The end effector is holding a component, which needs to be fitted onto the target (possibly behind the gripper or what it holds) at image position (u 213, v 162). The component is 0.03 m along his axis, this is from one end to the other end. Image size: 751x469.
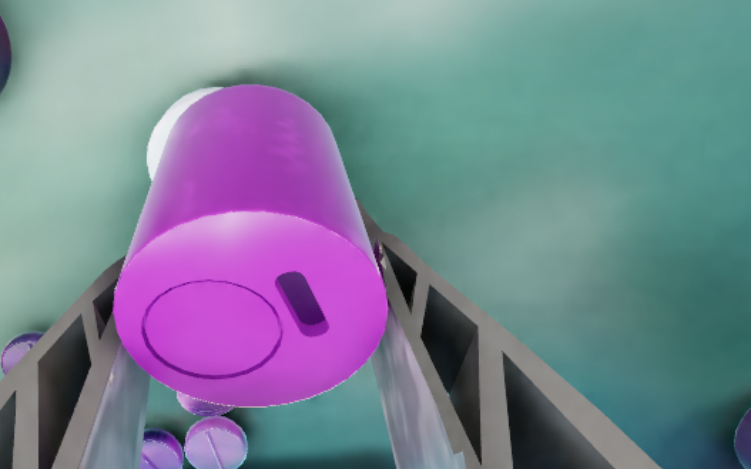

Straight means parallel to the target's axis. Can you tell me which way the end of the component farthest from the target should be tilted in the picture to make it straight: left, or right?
Left
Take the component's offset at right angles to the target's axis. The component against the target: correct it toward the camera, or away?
away
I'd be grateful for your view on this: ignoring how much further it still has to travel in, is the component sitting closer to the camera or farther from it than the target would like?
closer
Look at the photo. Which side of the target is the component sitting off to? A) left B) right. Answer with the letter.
B
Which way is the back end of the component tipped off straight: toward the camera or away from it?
The back end is tipped away from the camera.
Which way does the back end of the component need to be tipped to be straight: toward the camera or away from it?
The back end needs to be tipped toward the camera.
